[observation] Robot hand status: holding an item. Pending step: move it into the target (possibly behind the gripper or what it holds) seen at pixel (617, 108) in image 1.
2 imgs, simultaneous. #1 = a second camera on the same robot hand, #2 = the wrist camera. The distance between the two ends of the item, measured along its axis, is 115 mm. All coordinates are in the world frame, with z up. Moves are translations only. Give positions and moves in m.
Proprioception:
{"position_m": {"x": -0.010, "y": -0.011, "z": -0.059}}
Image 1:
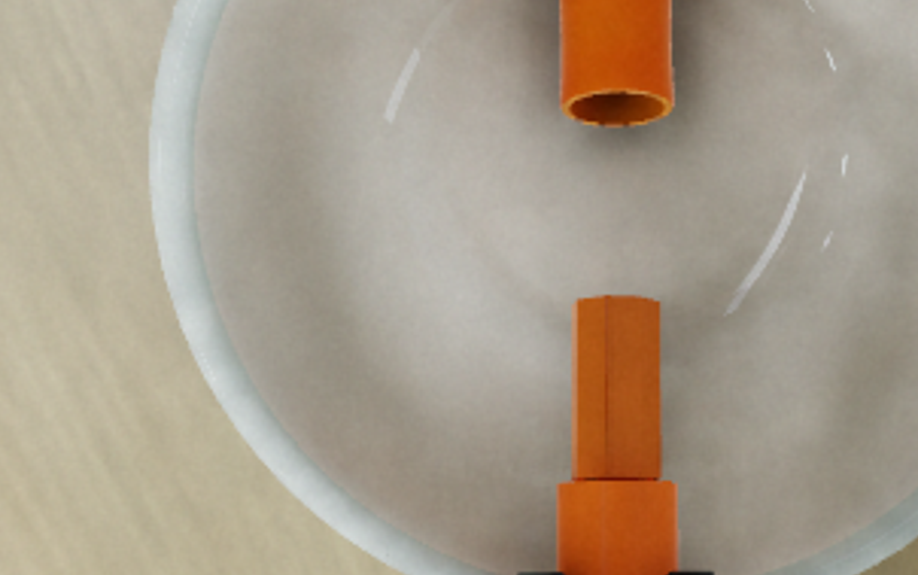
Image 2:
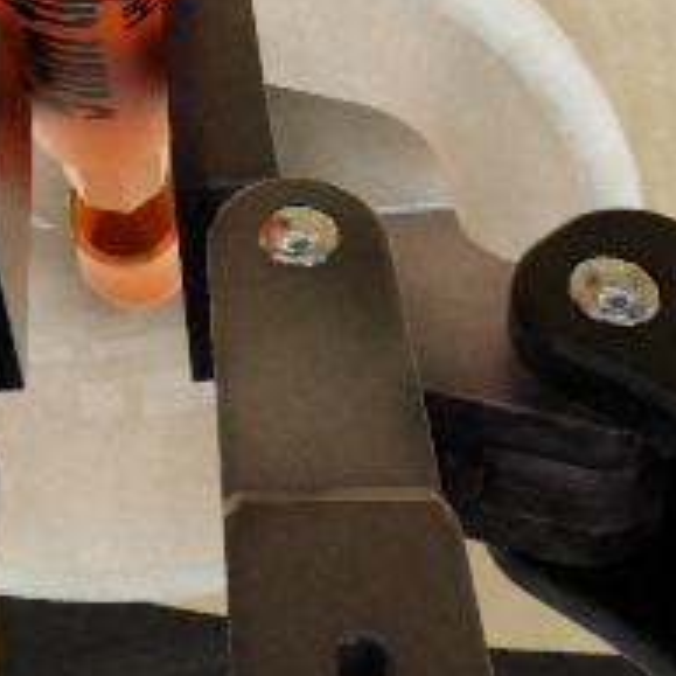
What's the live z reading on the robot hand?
-0.059 m
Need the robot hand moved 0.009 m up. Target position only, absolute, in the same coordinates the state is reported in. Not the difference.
{"x": -0.010, "y": -0.011, "z": -0.050}
